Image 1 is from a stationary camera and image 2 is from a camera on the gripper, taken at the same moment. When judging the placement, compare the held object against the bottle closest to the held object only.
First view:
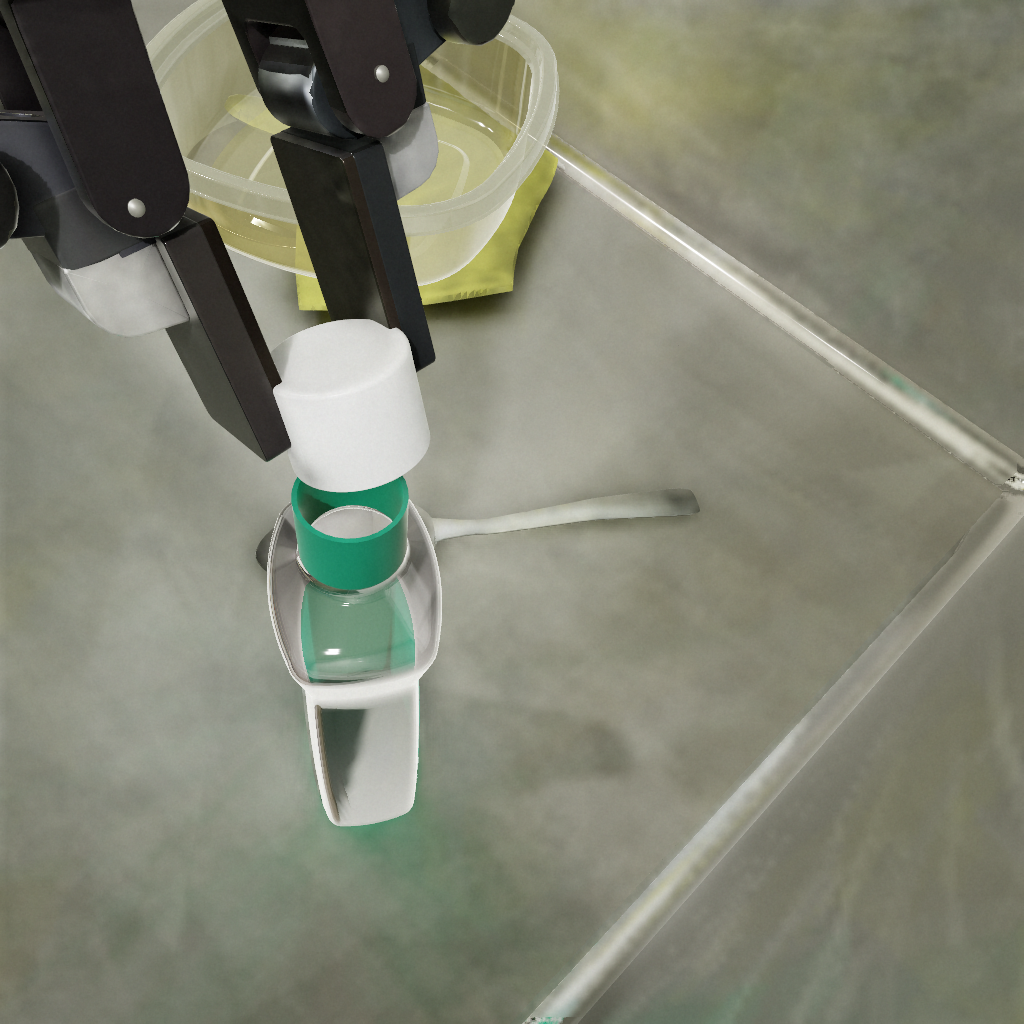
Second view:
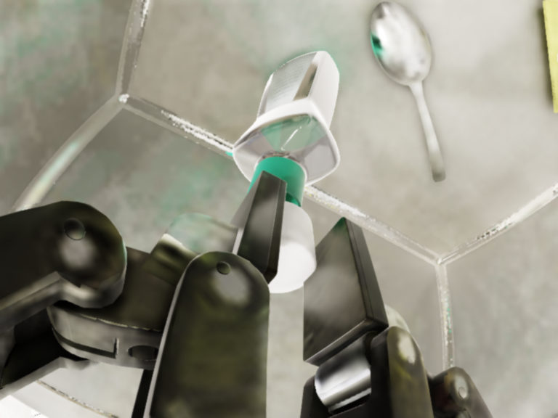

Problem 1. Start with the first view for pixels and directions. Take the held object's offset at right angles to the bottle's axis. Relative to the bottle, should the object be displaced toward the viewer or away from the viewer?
Toward the viewer
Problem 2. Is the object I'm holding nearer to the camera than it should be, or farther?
It's farther than it should be.
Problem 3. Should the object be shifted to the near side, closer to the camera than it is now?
Yes
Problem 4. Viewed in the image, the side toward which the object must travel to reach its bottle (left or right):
Left
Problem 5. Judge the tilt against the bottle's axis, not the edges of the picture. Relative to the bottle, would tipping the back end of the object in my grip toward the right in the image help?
Yes
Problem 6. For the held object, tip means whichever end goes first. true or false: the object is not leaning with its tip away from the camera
true
